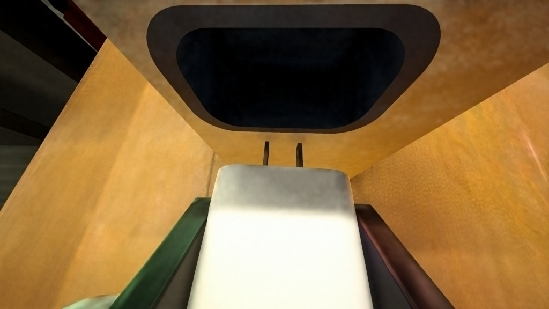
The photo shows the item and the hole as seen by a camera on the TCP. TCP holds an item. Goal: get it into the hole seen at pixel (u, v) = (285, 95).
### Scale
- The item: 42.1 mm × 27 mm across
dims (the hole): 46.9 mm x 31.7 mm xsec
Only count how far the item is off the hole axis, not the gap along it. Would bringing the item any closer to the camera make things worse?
No
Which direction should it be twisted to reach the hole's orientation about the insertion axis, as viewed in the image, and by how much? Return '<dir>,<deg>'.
counterclockwise,3
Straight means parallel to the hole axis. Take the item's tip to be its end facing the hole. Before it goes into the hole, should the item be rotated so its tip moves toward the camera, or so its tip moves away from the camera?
It should be rotated so its tip moves toward the camera.
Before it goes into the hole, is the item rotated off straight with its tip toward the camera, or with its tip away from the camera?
It's rotated with its tip away from the camera.
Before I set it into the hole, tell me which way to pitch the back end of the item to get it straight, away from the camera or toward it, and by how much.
Away from the camera by 8°
